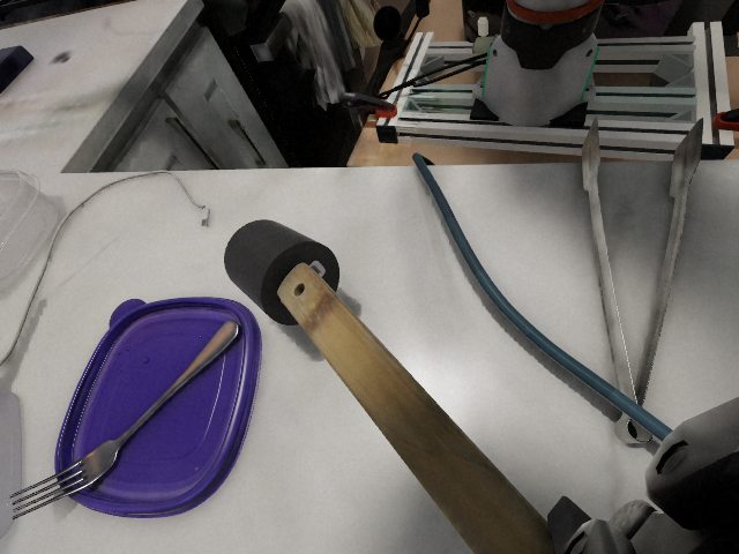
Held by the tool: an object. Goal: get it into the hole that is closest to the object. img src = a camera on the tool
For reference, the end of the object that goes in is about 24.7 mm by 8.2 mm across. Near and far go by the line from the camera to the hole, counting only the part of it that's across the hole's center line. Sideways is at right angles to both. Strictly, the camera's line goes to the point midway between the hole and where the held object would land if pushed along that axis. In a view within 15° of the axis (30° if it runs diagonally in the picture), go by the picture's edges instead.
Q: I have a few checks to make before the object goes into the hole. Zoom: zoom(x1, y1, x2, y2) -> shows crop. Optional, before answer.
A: zoom(170, 160, 390, 380)
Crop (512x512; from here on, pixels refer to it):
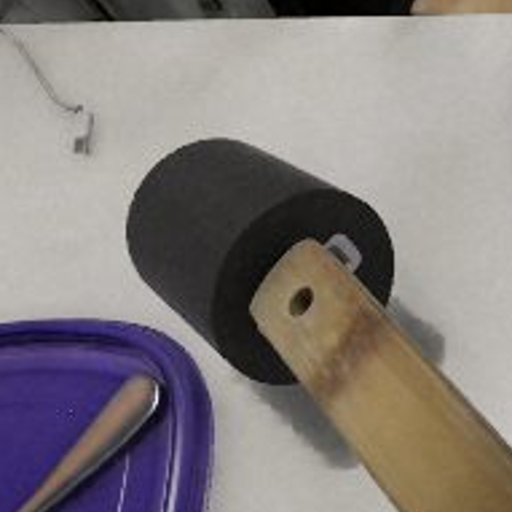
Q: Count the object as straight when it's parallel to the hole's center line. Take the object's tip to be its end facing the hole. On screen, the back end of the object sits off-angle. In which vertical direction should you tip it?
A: Up
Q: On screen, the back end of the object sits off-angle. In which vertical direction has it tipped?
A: Down
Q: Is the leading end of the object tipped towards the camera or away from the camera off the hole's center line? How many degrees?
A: 1 degree away
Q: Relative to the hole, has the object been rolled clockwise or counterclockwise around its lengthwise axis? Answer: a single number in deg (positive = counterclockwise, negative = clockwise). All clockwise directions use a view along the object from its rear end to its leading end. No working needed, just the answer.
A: 10
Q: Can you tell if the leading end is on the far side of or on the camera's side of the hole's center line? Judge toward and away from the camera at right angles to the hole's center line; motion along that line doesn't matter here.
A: camera's side
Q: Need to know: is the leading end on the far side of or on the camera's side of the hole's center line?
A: camera's side
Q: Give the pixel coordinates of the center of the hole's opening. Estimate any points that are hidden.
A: (310, 290)
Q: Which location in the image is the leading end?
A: (281, 272)
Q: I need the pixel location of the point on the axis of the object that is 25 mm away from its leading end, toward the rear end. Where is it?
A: (322, 321)
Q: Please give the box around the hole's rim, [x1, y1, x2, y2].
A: [264, 241, 354, 339]
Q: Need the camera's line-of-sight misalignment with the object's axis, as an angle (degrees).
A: 36
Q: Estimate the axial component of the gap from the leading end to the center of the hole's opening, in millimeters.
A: 3.3
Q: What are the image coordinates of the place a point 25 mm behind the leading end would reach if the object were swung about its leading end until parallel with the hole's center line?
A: (333, 309)
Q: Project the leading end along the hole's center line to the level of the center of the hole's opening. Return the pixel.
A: (275, 268)
